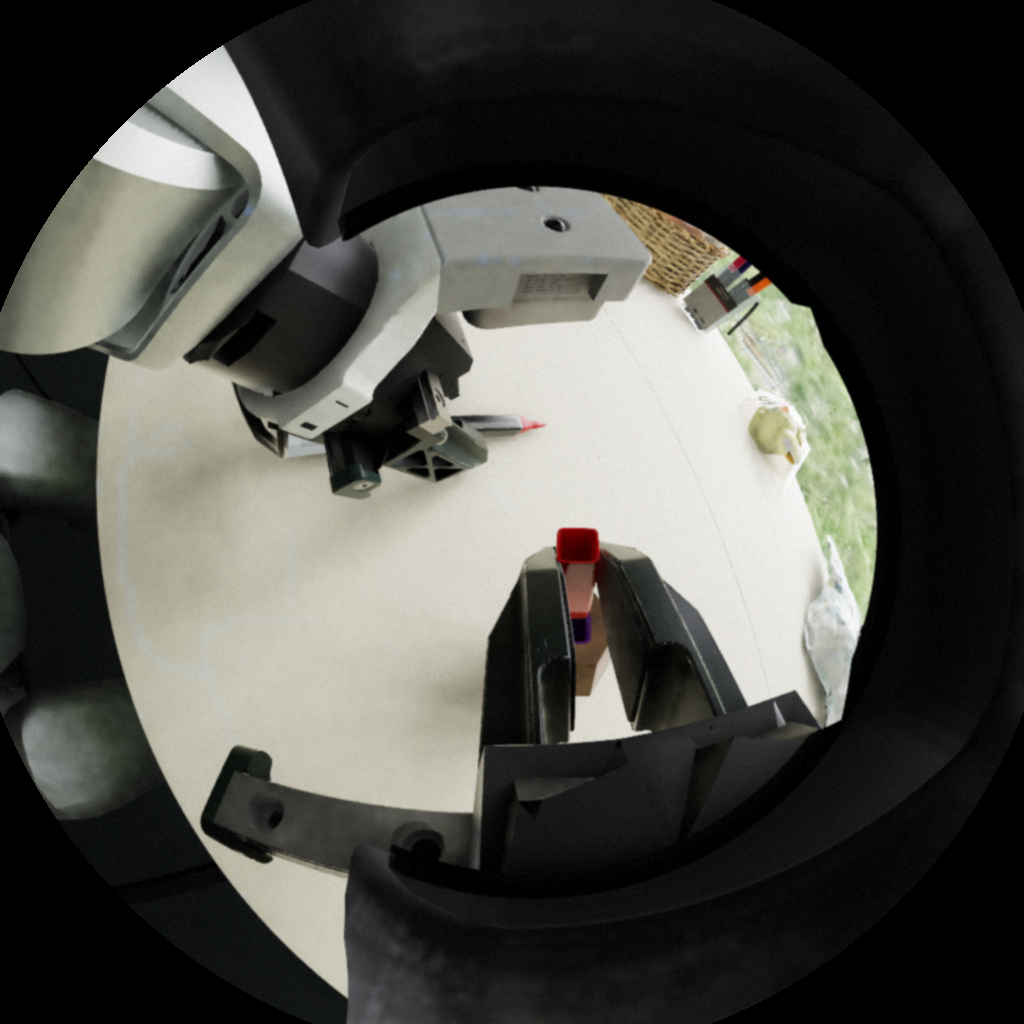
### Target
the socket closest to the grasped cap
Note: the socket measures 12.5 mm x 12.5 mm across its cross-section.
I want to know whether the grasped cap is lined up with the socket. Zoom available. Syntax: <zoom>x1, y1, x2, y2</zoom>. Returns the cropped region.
<zoom>450, 450, 640, 640</zoom>
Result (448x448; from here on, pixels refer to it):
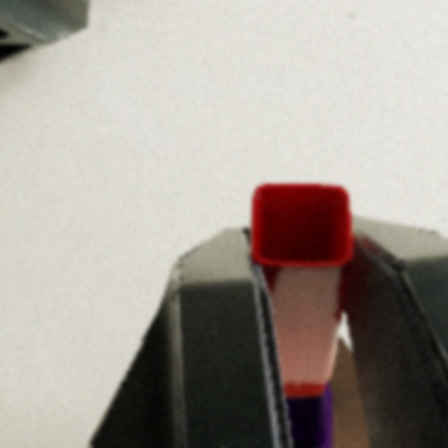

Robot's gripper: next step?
Swing the grasped cap's back end 5.7 degrees away from the viewer, pivoting on its leading end. Move the grasped cap 1.8 mm away from the viewer. Then guide it straight in.

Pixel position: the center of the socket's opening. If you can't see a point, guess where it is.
(286, 416)

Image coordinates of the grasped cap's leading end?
(289, 366)

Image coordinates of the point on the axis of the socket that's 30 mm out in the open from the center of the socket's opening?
(289, 306)

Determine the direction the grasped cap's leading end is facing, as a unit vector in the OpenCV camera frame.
[0.10, 0.64, 0.76]

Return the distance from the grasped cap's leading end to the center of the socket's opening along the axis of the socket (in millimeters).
18.0

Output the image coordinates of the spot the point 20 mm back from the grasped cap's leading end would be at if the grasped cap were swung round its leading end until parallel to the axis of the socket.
(291, 280)

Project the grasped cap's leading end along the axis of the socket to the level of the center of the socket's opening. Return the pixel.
(286, 426)
